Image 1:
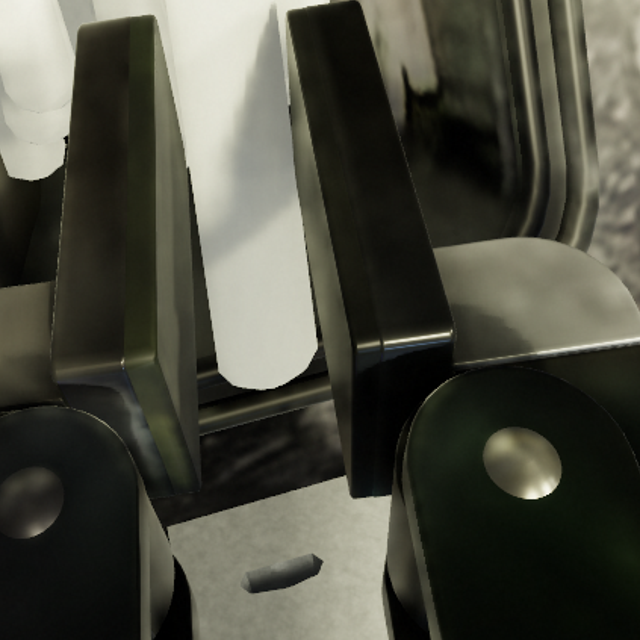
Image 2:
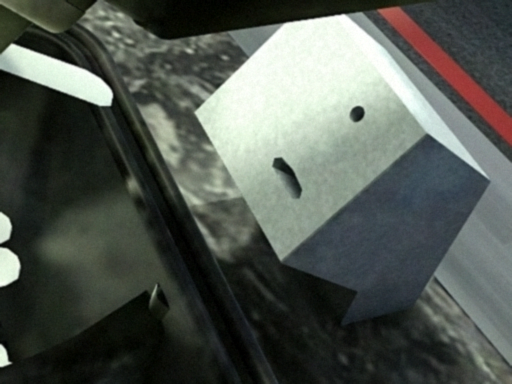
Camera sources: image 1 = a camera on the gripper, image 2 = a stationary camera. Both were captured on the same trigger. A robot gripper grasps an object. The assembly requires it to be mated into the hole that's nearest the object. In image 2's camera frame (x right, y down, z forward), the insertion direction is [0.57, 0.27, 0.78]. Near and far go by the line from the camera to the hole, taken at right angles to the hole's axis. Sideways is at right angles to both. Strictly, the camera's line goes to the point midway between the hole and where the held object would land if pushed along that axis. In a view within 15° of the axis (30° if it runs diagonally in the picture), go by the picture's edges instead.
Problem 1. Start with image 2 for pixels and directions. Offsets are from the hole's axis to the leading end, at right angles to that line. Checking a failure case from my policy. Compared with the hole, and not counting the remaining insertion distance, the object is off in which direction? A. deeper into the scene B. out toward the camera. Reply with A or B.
A

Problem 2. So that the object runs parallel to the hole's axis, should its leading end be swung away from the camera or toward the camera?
away

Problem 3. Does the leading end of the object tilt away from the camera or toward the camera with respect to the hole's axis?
toward
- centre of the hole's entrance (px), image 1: (282, 575)
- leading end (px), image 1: (273, 383)
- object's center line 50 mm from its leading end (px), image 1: (219, 73)
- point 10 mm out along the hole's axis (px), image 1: (277, 558)
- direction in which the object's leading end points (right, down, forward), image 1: [0.13, 0.72, 0.68]
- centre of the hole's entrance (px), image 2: (287, 176)
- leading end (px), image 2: (109, 92)
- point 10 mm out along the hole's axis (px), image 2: (268, 166)
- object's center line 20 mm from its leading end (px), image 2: (36, 67)
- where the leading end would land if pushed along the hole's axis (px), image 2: (269, 173)
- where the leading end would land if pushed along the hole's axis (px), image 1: (303, 545)
